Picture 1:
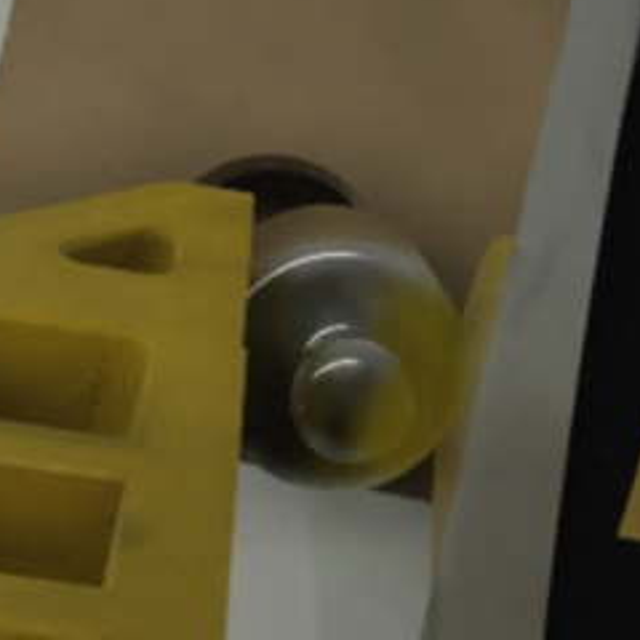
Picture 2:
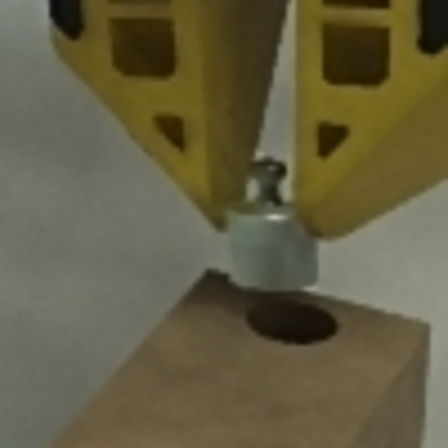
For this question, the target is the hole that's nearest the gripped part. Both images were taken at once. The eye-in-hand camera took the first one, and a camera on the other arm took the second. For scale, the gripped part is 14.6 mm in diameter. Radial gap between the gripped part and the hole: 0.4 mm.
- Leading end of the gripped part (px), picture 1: (321, 317)
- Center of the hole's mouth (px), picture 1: (269, 272)
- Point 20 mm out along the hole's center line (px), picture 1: (261, 262)
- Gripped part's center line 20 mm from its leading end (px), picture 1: (352, 403)
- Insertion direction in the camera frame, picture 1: [-0.04, 0.08, 1.00]
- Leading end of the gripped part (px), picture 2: (274, 282)
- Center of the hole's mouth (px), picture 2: (292, 322)
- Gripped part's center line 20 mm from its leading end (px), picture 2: (267, 166)
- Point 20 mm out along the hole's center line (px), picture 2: (292, 216)
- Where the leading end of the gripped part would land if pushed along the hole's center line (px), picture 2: (274, 311)
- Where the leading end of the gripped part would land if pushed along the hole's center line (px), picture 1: (321, 317)

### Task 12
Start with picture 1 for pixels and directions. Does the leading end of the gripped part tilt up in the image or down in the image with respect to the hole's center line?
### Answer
Up

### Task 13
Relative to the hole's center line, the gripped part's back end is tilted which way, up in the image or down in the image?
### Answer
Down

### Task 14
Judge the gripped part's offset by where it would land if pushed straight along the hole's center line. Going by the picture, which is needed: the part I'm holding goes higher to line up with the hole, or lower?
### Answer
higher

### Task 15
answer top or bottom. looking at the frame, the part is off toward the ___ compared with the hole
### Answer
bottom

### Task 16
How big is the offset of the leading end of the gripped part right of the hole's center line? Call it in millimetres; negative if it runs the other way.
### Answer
3.4

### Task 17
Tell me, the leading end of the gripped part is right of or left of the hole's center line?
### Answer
Right

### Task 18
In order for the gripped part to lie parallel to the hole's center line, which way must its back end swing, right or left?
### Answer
Left

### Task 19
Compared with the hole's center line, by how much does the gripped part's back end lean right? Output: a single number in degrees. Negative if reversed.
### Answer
5
